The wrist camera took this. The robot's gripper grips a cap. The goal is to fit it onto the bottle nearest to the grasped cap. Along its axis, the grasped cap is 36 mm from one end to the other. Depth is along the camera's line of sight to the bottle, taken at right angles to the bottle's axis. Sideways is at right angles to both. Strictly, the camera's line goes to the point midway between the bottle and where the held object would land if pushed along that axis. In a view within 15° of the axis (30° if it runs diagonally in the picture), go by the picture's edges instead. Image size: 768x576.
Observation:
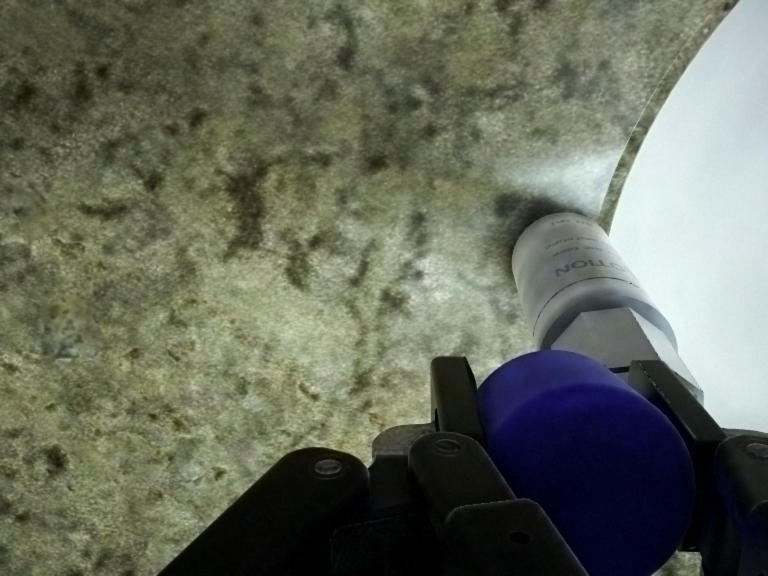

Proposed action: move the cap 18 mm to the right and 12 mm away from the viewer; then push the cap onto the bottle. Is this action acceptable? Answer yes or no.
No. Swing the cap's tail end 8° to the left and 12° away from the viewer, pivoting on its leading end. Then make that move, and push it straight on.
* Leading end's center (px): [551, 438]
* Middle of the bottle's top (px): [637, 424]
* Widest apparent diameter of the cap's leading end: 180 px
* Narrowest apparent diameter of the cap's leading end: 173 px
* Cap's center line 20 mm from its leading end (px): [573, 470]
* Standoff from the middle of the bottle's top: 15 mm
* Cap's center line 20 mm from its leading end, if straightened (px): [566, 496]
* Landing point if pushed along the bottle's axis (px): [541, 403]
